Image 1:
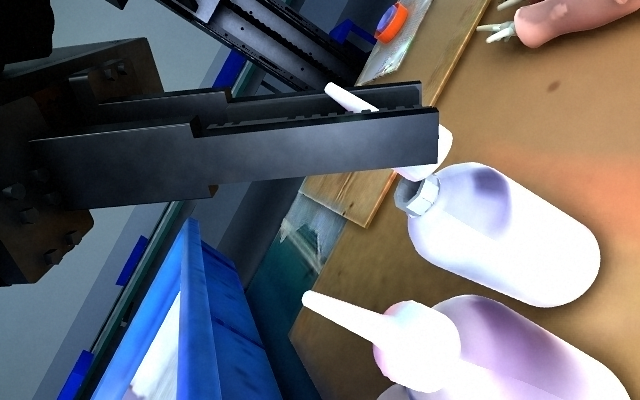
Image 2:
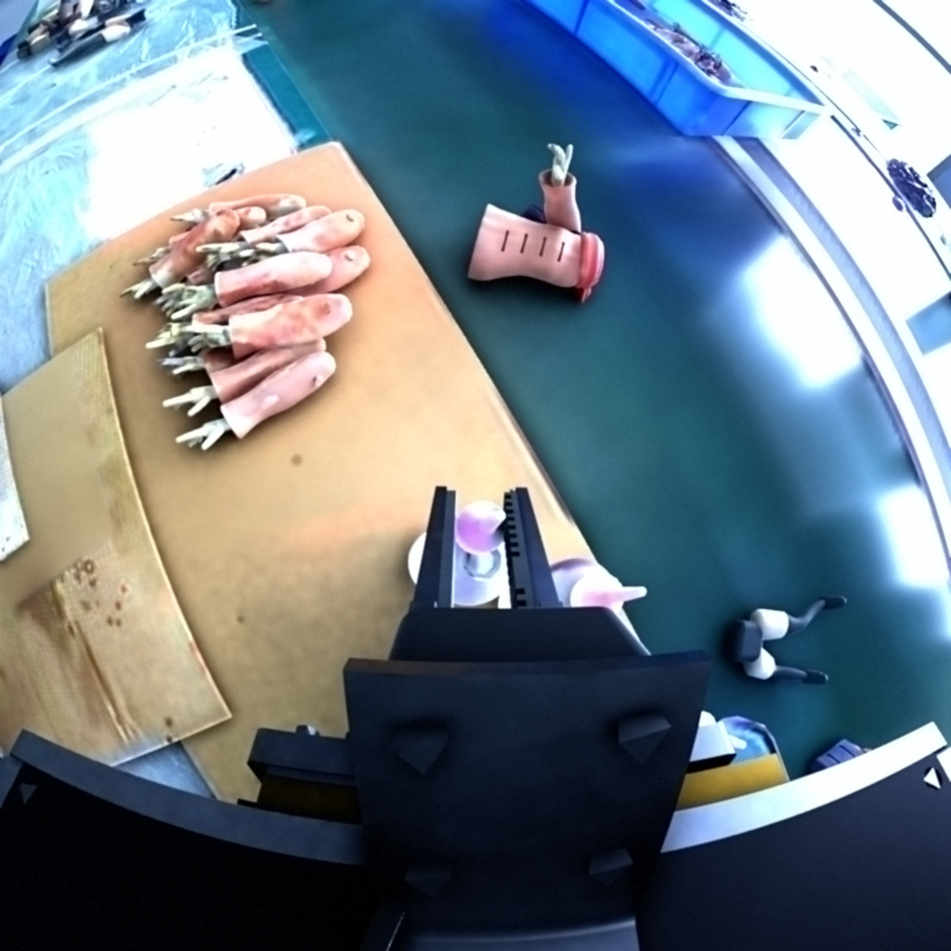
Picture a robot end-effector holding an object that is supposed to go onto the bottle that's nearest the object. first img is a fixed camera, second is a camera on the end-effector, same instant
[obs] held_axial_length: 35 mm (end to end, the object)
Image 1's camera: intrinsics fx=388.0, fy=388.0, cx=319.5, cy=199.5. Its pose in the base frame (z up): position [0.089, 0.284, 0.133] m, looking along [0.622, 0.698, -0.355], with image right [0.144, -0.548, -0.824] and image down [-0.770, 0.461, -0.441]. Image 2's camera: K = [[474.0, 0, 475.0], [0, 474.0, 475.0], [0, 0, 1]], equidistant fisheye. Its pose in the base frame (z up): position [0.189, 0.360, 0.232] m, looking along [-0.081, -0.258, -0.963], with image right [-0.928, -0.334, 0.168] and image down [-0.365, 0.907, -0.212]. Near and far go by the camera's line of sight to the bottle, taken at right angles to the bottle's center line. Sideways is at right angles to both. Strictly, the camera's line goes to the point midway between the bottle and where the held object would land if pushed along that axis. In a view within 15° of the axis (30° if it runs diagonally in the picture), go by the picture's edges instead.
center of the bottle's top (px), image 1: (408, 187)
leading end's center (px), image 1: (430, 156)
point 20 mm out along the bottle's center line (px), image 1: (352, 152)
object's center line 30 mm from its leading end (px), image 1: (343, 96)
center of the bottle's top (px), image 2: (483, 559)
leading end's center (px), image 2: (477, 530)
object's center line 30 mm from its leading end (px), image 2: (495, 517)
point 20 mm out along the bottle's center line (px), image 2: (496, 557)
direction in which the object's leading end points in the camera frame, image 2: [-0.16, 0.23, 0.96]
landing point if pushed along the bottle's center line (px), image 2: (477, 530)
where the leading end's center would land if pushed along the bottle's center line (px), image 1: (431, 157)
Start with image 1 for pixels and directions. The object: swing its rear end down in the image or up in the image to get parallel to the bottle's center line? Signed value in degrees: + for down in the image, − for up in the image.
+1
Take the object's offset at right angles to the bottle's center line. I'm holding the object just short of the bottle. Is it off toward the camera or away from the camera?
It's off toward the camera.
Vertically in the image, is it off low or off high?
High
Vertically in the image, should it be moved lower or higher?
Lower
